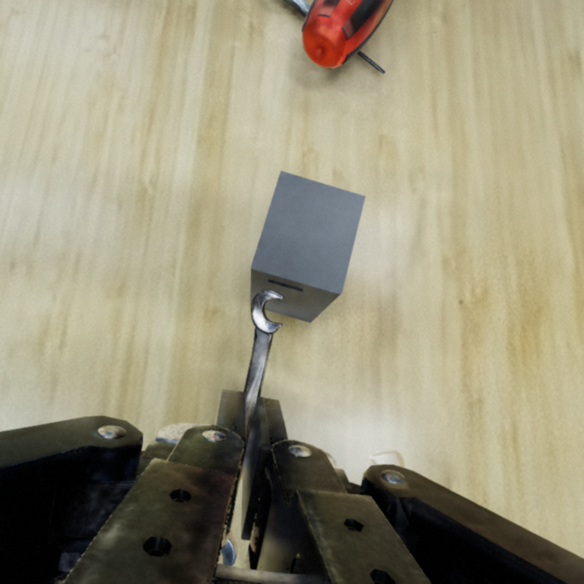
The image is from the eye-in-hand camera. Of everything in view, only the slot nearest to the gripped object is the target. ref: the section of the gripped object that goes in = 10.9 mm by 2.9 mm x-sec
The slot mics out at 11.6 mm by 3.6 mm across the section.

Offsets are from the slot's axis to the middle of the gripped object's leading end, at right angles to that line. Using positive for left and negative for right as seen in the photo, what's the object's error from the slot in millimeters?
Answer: +3.4 mm

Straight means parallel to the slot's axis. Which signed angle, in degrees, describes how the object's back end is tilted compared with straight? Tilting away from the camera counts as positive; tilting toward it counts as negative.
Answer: +14.7°

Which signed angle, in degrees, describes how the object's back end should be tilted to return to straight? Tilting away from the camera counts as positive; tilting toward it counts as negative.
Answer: -14.7°

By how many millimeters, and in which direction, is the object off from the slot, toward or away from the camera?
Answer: 3.4 mm toward the camera

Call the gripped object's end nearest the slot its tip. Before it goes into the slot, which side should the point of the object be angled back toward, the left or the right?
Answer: It should be angled back toward the right.

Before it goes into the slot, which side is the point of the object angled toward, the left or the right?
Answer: It's angled toward the left.
